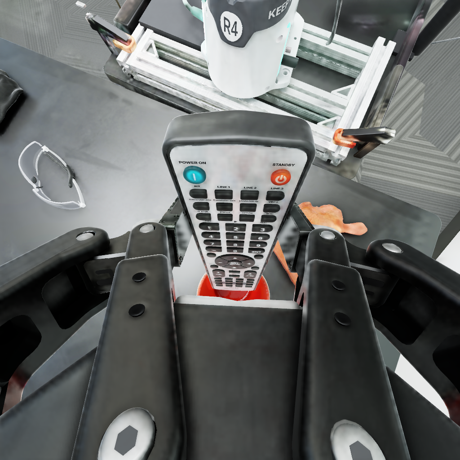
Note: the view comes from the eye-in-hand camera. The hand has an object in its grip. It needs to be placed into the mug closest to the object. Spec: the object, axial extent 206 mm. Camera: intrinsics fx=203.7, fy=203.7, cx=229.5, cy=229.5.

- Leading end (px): x=234, y=282
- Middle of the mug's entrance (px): x=233, y=297
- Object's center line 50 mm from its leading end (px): x=234, y=270
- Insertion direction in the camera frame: [0.01, 0.13, 0.99]
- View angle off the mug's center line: 11°
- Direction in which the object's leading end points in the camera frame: [0.01, 0.48, 0.88]
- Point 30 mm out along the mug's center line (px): x=233, y=302
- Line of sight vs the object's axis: 14°

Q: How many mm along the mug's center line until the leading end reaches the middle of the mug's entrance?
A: Unclear from nearly end-on: probably 0 to 26 mm. A side view would help.
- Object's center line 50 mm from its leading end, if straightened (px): x=234, y=289
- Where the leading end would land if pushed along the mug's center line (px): x=233, y=282

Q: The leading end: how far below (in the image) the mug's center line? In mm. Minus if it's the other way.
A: -18

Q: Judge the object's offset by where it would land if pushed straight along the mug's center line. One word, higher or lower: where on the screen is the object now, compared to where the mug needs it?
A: higher

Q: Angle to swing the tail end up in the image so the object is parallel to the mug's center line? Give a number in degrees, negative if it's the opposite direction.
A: -21

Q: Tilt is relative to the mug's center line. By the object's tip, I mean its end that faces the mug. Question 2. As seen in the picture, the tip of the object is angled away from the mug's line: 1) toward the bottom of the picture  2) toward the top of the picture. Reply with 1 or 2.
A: 1
